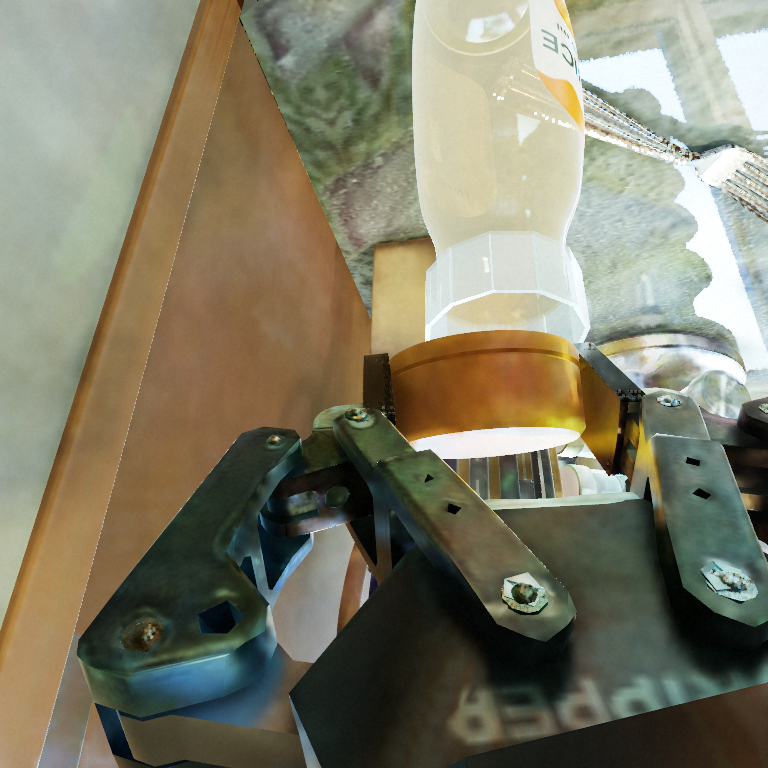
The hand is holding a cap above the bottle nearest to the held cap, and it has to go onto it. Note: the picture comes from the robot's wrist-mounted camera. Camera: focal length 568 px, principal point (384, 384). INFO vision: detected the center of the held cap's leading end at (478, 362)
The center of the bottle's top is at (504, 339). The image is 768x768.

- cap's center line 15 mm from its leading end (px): (483, 414)
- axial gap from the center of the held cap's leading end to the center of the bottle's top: 9.7 mm
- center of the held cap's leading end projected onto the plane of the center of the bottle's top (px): (476, 334)
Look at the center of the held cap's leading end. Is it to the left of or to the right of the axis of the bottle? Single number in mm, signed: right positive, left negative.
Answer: -7.8
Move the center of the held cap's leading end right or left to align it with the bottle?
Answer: right
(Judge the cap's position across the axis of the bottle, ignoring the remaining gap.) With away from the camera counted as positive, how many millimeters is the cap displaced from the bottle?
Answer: -3.8 mm
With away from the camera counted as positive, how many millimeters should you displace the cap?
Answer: 3.8 mm
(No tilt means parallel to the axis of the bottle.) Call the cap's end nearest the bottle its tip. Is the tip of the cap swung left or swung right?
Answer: It's swung left.
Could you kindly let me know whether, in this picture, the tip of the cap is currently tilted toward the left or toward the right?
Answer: The tip is tilted toward the left.
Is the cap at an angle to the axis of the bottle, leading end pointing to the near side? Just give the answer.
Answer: yes
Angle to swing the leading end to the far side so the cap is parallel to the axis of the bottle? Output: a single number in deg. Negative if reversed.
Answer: 13
